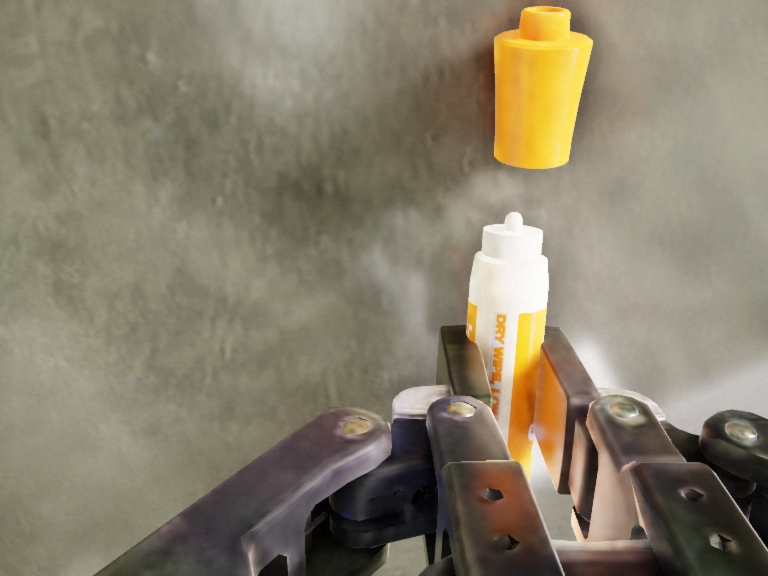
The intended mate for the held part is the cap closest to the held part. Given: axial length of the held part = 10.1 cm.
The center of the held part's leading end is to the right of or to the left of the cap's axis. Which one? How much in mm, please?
Left, 2 mm
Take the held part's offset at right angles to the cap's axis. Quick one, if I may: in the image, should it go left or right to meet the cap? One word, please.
right
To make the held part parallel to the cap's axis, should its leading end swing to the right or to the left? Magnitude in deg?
Right, 1°
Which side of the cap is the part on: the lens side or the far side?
the lens side
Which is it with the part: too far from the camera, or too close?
Too close to the camera, 3 mm.
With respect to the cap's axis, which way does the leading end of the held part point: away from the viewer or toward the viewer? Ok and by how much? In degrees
Away, 13°
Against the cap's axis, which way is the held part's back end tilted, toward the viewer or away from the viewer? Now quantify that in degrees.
Toward, 13°
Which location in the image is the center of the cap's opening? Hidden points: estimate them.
(531, 156)
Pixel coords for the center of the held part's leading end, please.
(514, 211)
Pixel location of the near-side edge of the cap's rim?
(530, 167)
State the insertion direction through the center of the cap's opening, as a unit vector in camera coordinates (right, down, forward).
[0.00, -0.87, -0.50]
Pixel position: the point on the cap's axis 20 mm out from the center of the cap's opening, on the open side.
(522, 242)
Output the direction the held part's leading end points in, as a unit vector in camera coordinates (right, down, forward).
[0.03, -0.96, -0.29]
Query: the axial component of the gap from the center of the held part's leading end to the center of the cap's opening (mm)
11 mm
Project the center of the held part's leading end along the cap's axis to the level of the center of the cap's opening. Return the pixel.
(519, 160)
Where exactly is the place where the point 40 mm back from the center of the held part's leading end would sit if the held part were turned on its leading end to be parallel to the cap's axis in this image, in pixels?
(499, 364)
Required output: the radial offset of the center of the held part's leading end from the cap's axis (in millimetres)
4 mm
